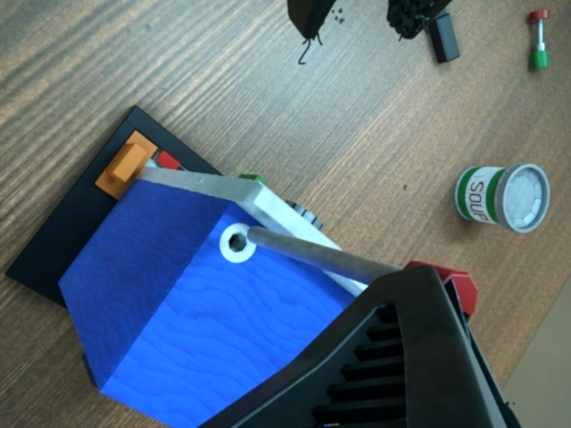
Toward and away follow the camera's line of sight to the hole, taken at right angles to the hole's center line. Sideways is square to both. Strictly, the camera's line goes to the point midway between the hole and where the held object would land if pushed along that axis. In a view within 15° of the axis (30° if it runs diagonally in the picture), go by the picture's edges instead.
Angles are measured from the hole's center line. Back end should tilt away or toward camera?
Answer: away
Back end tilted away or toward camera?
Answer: toward
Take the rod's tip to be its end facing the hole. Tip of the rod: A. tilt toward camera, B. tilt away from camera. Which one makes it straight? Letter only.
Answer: A
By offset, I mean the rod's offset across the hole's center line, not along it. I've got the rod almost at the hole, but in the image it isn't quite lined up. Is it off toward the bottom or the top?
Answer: top
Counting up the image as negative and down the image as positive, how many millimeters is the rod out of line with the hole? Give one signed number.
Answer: -6 mm
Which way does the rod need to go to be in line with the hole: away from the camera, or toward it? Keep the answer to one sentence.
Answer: It needs to go away from the camera.
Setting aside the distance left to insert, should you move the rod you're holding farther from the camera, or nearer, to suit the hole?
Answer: Farther
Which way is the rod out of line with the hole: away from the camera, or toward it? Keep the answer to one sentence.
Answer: It is out of line toward the camera.
